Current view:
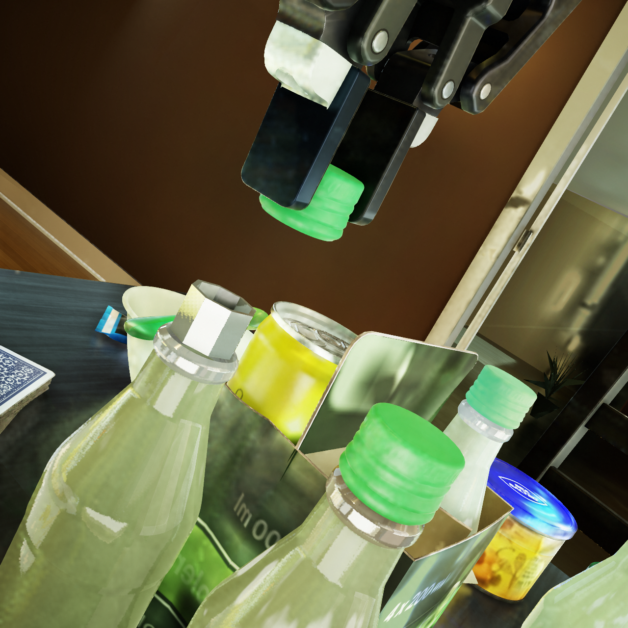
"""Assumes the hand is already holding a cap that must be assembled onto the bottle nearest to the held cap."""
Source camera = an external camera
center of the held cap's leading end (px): [297, 222]
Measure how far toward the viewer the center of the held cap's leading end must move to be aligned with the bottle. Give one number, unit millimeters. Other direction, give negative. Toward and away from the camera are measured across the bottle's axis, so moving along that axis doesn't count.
+6.4
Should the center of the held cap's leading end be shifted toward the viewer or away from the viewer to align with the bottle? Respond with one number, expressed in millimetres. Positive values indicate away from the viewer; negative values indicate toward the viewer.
-6.4
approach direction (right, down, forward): [-0.48, 0.85, 0.21]
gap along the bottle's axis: 28.1 mm
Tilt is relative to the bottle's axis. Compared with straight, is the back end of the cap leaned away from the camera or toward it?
Toward the camera
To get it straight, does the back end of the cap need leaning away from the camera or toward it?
Away from the camera
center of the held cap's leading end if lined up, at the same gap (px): [270, 210]
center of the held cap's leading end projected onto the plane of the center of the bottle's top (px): [253, 306]
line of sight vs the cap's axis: 80.2 degrees
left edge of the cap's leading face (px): [257, 202]
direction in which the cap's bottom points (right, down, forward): [-0.44, 0.85, 0.29]
